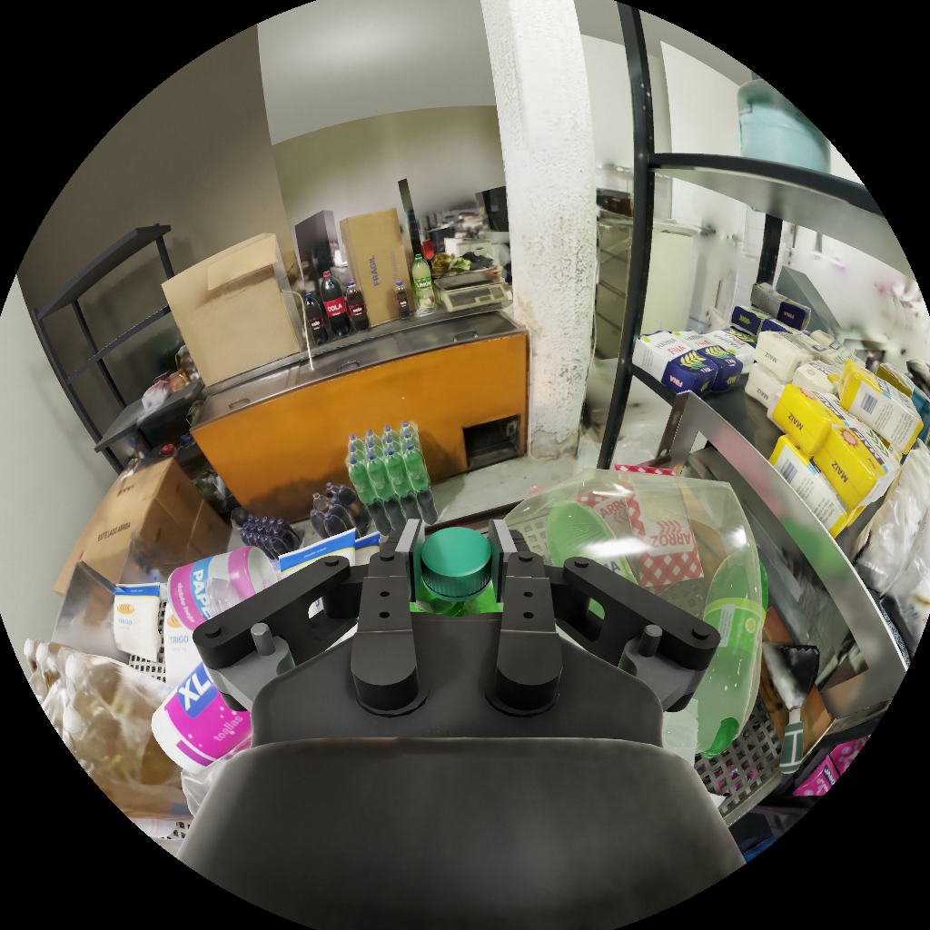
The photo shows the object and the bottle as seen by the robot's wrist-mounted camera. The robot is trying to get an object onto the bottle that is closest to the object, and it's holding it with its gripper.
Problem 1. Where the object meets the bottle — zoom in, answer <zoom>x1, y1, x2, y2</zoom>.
<zoom>390, 480, 580, 670</zoom>
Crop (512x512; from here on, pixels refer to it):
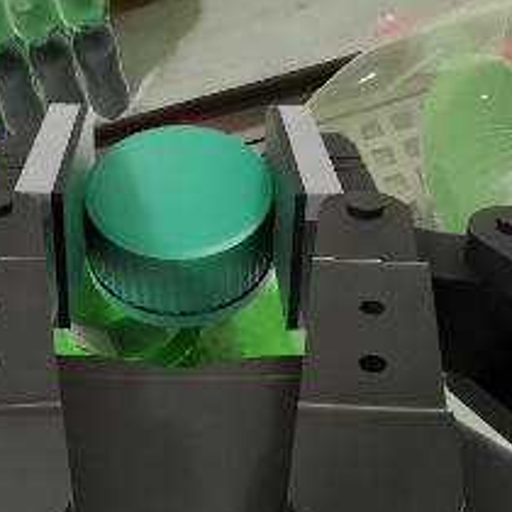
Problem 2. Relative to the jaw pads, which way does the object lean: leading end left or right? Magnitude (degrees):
Right, 2°
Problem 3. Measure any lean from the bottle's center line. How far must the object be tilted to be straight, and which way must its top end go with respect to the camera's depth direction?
10 degrees, top end toward the camera
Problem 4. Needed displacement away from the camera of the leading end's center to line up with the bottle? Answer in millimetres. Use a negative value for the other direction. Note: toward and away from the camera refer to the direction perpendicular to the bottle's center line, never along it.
+6
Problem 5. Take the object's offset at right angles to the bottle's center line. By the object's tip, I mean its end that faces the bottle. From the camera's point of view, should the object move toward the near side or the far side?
Toward the far side.
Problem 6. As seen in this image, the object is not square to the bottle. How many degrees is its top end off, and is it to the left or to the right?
9 degrees, to the right
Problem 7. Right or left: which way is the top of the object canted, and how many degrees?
Right, 9 degrees
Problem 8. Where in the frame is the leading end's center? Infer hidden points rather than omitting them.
(180, 252)
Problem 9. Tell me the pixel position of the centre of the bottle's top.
(107, 265)
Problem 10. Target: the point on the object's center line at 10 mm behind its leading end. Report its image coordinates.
(179, 212)
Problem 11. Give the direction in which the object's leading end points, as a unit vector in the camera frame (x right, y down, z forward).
[0.01, 0.86, 0.51]
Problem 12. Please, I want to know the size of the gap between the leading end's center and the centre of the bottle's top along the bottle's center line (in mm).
6 mm
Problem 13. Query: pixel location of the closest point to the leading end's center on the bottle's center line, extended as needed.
(101, 249)
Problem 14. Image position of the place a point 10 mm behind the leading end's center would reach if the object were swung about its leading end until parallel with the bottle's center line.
(173, 223)
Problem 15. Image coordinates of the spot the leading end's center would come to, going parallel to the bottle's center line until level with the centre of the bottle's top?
(185, 268)
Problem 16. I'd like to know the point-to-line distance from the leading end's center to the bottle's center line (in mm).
14 mm
